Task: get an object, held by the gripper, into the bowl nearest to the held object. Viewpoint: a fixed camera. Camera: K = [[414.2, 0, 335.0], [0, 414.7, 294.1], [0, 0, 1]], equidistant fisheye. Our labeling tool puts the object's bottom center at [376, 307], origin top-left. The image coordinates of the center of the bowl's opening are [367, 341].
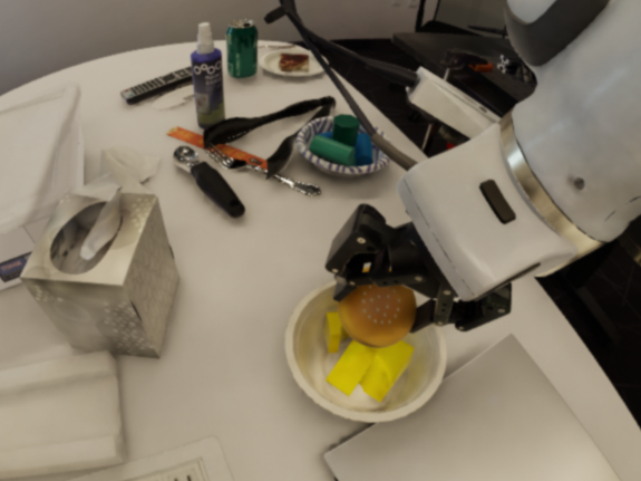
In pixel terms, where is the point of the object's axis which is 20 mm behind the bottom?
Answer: [383, 304]
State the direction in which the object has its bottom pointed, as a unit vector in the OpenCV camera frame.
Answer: [-0.21, 0.15, 0.97]
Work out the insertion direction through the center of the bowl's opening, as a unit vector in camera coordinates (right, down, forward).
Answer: [-0.11, 0.57, 0.81]
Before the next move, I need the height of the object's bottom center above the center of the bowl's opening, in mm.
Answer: 27.3 mm
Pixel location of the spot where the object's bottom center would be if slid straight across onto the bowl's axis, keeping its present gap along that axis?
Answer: [373, 327]
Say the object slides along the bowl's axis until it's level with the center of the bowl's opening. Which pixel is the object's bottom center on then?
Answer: [371, 322]
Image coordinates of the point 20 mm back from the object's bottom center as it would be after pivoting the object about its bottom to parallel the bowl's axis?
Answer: [380, 294]
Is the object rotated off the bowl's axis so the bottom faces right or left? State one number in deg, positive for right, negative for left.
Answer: -15
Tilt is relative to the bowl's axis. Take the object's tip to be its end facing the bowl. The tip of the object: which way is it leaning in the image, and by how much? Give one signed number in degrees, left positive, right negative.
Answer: 15°
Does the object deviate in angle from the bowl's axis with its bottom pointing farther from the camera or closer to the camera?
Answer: Farther
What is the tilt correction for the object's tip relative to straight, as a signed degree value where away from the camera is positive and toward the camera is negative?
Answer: -22°
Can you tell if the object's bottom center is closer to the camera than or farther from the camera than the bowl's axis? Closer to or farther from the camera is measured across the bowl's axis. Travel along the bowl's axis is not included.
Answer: Farther
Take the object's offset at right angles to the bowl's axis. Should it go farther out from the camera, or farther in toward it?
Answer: Farther in toward the camera, 21.3 mm.
